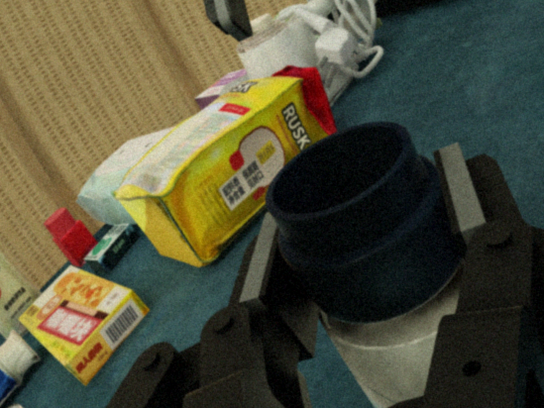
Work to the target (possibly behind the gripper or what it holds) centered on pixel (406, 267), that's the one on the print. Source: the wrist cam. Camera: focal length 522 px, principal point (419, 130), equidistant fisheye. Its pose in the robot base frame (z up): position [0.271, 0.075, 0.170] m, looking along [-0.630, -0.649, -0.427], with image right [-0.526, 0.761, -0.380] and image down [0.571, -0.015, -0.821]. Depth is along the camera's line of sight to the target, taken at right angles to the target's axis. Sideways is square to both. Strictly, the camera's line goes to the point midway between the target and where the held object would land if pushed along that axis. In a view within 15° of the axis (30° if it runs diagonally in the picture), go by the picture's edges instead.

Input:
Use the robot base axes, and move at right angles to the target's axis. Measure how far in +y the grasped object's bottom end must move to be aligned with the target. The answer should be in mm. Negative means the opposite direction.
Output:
-0.4

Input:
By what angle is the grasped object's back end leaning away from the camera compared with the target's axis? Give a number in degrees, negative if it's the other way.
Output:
-1.1

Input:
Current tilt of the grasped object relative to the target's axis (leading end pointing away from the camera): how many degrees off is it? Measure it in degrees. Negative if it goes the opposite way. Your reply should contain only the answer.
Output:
1.1

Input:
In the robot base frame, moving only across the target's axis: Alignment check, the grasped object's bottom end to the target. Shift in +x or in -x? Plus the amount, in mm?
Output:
-x, 4.1 mm

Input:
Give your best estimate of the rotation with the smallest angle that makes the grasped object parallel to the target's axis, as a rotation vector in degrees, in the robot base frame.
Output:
[2, 0, 0]

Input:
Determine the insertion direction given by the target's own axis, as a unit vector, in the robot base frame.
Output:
[0.00, 0.00, -1.00]

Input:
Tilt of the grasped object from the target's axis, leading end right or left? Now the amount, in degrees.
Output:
left, 1.2 degrees

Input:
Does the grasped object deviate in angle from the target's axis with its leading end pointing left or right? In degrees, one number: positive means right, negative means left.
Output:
-1.2

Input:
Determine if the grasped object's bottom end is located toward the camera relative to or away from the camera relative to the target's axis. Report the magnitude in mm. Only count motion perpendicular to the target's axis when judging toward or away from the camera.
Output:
toward, 2.6 mm

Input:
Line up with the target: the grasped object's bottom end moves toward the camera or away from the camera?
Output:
away

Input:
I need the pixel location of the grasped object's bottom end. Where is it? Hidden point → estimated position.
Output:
(389, 263)

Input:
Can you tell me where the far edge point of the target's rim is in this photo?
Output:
(378, 222)

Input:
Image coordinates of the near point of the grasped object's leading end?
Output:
(417, 312)

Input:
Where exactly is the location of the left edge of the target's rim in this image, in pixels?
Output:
(320, 315)

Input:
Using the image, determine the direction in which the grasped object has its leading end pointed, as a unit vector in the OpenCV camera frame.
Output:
[0.36, 0.82, 0.44]

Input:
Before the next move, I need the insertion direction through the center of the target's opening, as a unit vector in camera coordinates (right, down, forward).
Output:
[0.38, 0.82, 0.43]

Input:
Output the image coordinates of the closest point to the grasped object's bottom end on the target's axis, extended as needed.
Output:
(396, 252)

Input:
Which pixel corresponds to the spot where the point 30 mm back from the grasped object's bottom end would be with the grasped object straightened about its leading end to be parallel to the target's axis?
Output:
(334, 169)

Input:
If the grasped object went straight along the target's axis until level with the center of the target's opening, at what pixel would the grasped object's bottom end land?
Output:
(398, 279)

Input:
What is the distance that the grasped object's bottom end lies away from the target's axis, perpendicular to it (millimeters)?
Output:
4.1 mm
